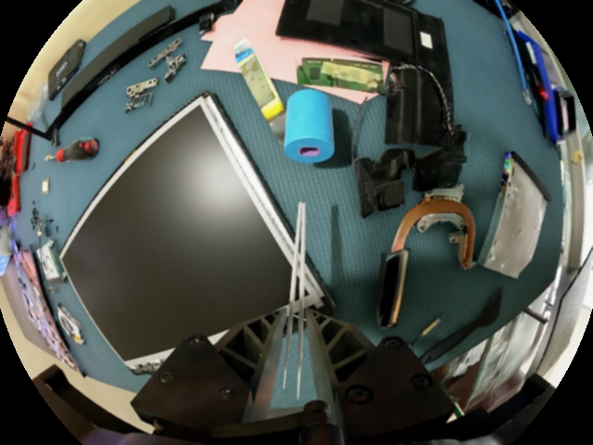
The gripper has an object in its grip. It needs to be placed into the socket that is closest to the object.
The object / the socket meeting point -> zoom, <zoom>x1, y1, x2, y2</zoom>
<zoom>270, 130, 410, 270</zoom>
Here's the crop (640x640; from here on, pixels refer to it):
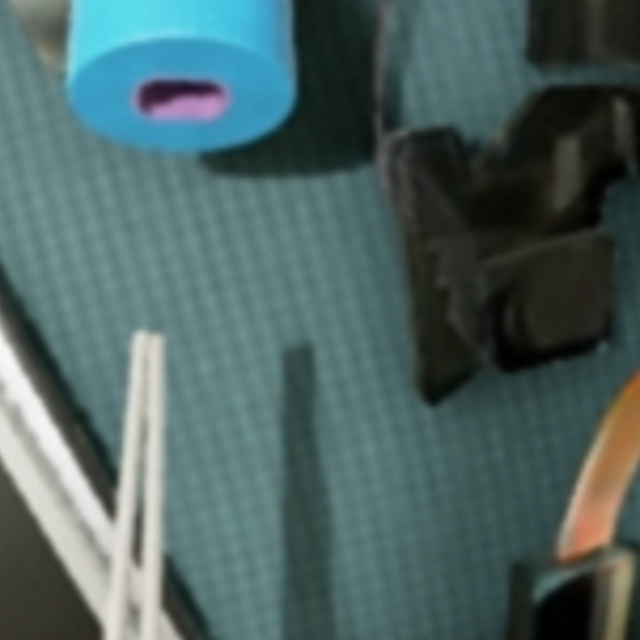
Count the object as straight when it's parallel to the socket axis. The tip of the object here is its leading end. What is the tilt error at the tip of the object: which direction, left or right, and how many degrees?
Right, 2°
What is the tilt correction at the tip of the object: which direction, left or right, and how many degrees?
Left, 2°
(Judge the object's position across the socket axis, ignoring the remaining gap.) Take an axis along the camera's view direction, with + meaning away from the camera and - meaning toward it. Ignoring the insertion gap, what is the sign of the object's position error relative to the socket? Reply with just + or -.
+
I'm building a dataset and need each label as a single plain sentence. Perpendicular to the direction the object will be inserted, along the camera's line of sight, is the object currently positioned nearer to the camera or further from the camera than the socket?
It is positioned further from the camera.
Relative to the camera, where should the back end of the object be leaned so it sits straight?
Toward the camera
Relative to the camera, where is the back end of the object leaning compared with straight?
Away from the camera
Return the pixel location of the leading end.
(149, 334)
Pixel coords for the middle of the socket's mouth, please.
(181, 99)
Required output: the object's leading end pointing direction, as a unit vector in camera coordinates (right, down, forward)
[0.05, -1.00, 0.08]
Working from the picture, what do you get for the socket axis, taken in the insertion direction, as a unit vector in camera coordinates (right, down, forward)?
[0.03, -0.98, 0.21]
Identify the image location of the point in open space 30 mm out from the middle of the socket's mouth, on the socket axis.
(179, 328)
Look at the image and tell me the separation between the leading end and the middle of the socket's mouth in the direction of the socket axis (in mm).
30 mm
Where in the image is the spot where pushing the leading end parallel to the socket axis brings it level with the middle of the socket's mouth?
(153, 112)
